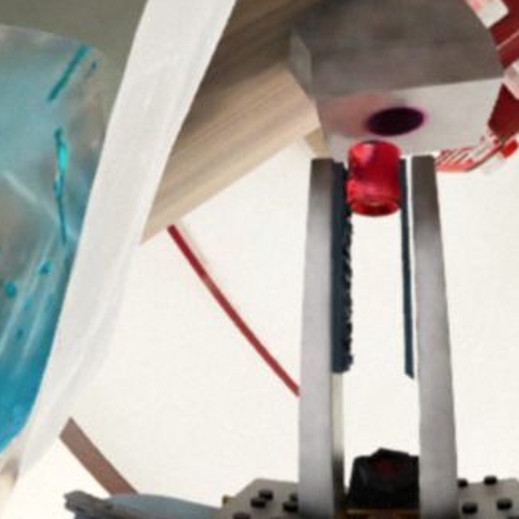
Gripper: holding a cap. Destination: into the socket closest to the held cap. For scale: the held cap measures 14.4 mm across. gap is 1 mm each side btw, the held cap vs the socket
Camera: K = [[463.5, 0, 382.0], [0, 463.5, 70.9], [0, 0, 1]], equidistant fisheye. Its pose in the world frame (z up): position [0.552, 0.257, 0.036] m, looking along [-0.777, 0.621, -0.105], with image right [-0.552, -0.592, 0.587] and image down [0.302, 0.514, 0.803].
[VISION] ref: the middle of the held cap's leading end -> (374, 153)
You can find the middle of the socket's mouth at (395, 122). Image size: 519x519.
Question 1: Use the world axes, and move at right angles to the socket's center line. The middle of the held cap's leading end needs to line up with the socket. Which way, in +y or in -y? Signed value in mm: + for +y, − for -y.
-5.9
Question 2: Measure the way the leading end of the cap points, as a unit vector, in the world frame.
[-0.72, -0.01, -0.70]
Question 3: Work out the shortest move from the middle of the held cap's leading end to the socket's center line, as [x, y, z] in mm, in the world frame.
[-3.1, -5.9, 2.4]
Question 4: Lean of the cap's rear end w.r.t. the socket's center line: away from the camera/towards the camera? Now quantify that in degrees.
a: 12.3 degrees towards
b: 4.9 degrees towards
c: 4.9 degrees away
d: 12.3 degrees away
b
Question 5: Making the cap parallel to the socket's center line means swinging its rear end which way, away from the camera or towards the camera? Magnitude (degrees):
away, 4.9 degrees
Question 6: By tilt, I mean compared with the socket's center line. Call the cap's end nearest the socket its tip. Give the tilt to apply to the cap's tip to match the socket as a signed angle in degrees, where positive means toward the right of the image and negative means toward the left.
-6.2°
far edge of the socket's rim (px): (396, 135)
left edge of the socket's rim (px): (365, 126)
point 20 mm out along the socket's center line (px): (405, 190)
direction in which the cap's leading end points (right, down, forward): [-0.01, -0.78, 0.63]
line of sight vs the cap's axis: 61.3 degrees
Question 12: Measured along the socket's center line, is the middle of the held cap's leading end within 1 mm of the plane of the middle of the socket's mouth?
no
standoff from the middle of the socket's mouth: 7.4 mm
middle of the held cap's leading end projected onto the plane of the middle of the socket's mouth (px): (371, 129)
